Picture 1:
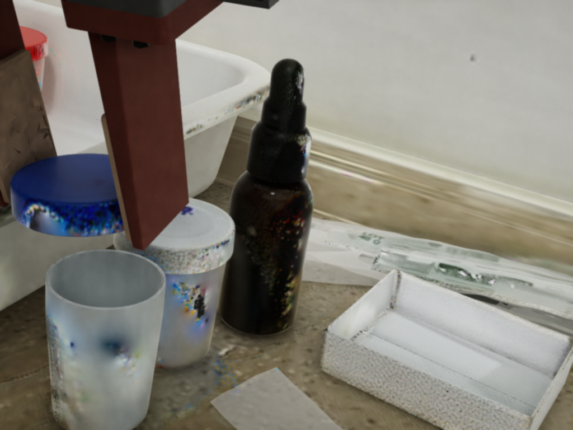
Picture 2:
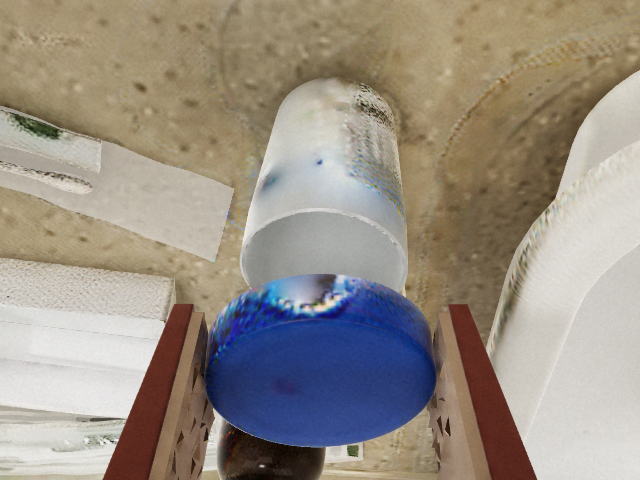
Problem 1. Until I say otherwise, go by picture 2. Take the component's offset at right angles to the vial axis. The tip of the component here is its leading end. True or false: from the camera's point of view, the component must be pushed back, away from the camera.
True

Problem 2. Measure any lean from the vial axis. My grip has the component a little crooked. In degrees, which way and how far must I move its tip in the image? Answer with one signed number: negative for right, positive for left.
-4.6°

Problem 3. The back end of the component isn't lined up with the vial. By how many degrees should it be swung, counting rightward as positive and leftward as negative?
-4.6°

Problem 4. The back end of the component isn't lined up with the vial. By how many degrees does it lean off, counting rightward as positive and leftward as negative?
+4.6°
